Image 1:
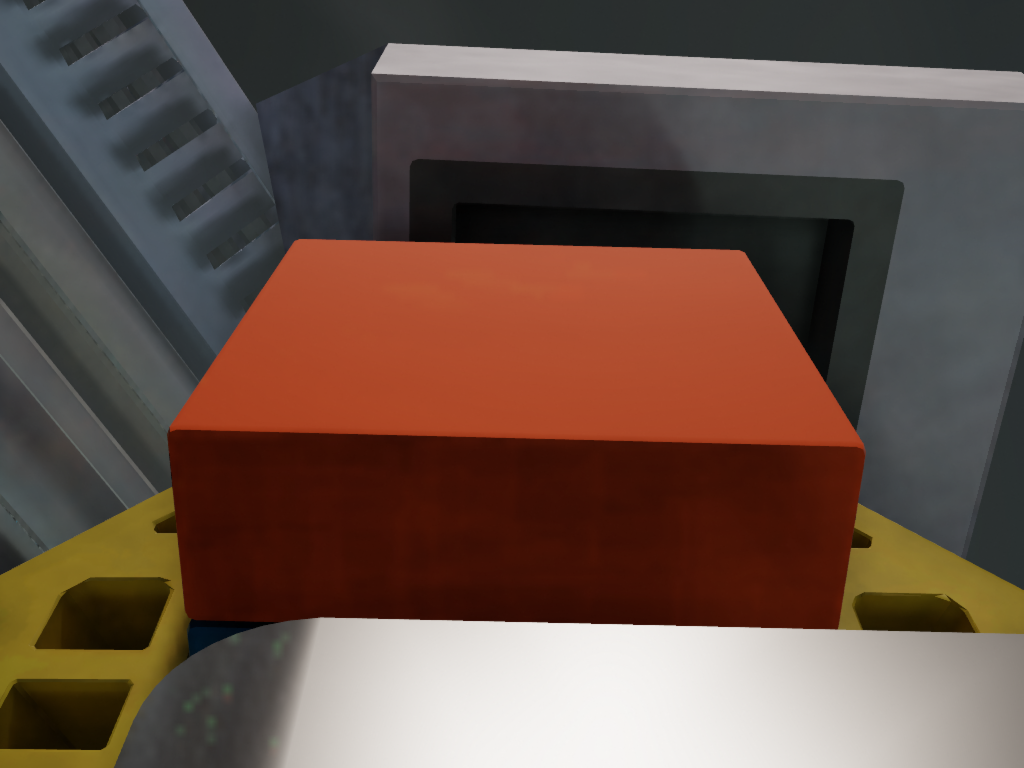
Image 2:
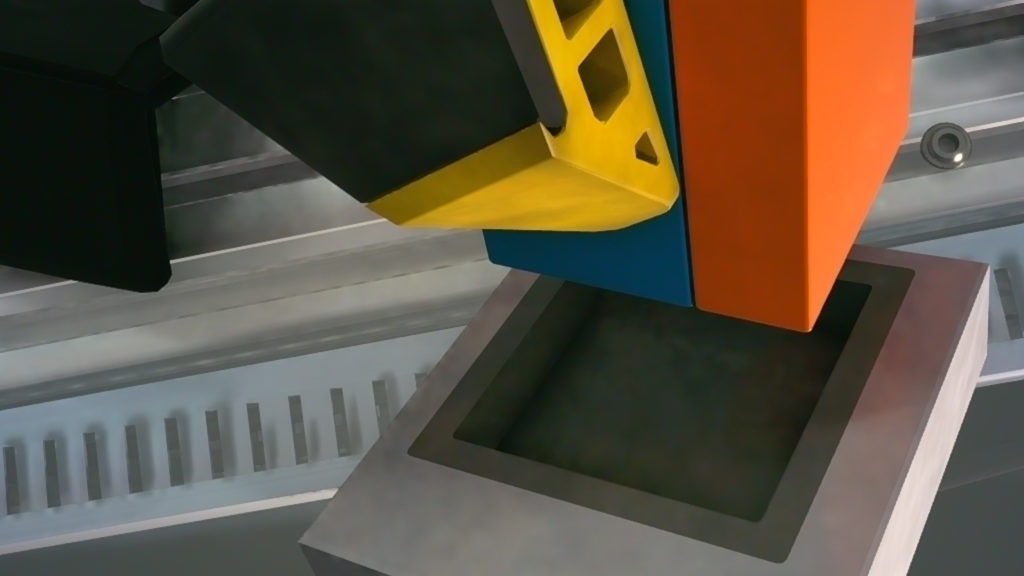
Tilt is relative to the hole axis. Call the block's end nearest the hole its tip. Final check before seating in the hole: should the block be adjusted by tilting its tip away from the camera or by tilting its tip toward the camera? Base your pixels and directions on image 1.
It should be adjusted by tilting its tip 4° toward the camera.
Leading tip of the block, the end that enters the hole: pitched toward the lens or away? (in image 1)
Away
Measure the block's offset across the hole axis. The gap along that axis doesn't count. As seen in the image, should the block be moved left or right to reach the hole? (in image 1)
Right
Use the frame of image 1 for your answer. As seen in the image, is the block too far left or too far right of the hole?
Too far left
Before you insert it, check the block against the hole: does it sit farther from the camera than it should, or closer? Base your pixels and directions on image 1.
Closer
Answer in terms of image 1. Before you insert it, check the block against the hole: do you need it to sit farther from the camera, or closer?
Farther
